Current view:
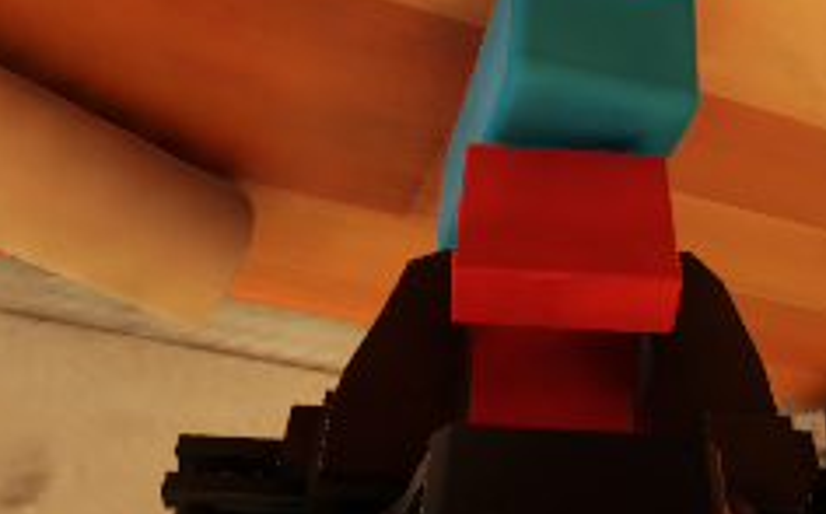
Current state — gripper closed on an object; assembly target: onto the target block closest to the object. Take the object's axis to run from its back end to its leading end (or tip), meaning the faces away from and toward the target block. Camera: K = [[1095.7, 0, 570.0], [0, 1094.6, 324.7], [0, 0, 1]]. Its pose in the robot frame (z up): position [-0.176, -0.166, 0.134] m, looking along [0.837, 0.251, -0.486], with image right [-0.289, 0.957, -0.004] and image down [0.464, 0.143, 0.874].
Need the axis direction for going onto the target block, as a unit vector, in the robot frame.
[0.00, 0.00, -1.00]

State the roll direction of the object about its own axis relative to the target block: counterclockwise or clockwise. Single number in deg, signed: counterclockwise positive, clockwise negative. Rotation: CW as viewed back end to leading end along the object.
+12

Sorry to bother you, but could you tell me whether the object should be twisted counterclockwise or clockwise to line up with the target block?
Clockwise

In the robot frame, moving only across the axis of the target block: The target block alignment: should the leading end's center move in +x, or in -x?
-x

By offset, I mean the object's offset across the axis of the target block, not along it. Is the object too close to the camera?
No.

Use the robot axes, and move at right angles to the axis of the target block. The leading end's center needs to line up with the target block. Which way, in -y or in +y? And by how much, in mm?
-y, 2.0 mm

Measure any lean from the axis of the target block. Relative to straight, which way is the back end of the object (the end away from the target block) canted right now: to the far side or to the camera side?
Camera side

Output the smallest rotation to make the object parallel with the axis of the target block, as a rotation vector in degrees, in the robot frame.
[-5, 18, 0]

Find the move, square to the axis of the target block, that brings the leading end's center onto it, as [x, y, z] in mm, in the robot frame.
[-5.7, -2.0, 0.0]

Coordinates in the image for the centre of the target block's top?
(552, 208)

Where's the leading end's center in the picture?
(553, 300)

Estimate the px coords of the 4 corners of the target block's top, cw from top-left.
(511, 73), (702, 112), (581, 306), (433, 283)

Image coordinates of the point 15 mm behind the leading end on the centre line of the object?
(552, 365)

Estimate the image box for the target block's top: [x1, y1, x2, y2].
[433, 73, 702, 306]

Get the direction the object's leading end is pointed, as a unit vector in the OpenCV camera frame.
[-0.01, -0.68, 0.73]

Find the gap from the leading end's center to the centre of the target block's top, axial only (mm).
14.3 mm

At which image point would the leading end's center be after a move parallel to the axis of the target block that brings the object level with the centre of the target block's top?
(554, 228)

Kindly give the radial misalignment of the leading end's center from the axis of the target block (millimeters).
6.0 mm
